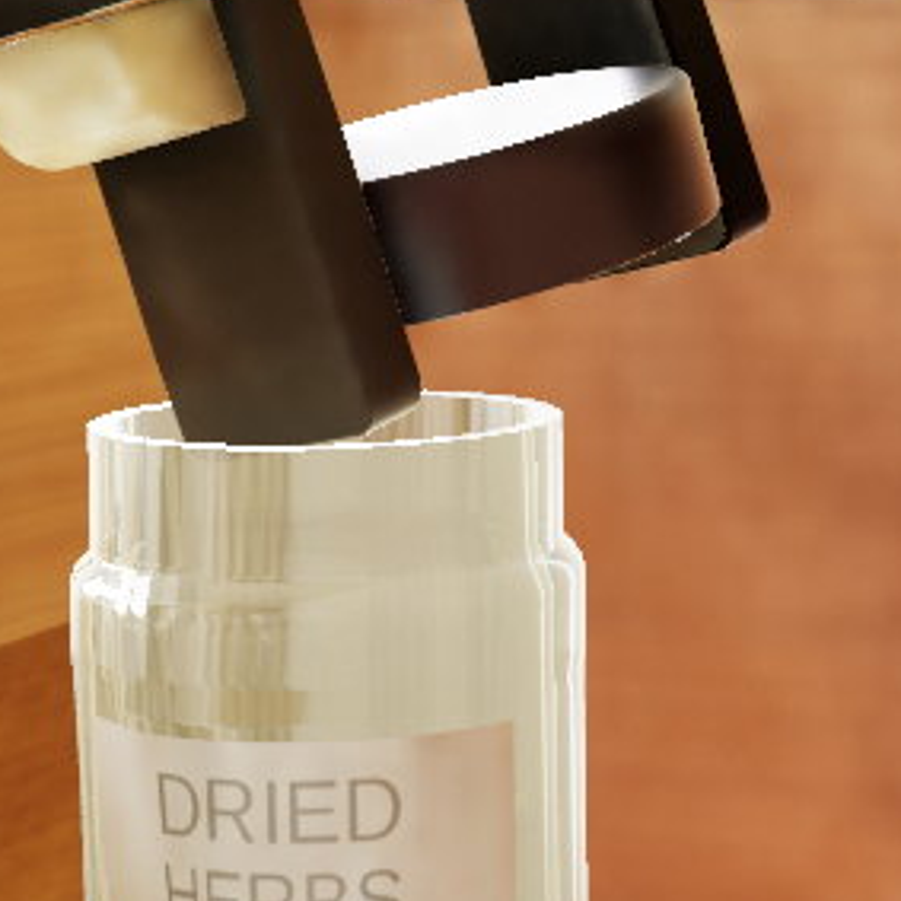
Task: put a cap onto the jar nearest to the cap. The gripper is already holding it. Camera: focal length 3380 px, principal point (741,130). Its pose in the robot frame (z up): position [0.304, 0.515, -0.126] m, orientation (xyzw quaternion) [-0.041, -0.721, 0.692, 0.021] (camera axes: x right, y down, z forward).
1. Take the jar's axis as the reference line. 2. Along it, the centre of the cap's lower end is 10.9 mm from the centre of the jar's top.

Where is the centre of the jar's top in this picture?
(326,415)

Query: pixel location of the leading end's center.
(472,265)

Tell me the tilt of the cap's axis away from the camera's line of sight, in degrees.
80

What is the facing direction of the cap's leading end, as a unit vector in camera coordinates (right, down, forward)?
[0.23, 0.96, 0.15]

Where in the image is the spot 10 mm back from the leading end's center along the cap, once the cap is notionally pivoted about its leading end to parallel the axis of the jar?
(468,149)

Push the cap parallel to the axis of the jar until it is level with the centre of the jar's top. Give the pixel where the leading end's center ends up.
(475,391)

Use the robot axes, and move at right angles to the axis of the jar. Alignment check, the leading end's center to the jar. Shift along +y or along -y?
+y

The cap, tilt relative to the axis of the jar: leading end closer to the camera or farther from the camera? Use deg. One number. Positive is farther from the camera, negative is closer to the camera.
+5

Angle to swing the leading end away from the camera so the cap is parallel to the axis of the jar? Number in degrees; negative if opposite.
-5

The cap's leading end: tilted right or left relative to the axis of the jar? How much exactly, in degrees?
13° right

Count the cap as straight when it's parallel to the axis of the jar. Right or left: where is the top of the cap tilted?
left

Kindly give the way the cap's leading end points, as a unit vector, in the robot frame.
[-0.22, -0.09, -0.97]

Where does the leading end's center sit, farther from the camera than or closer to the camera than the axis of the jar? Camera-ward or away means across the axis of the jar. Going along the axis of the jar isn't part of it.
Farther
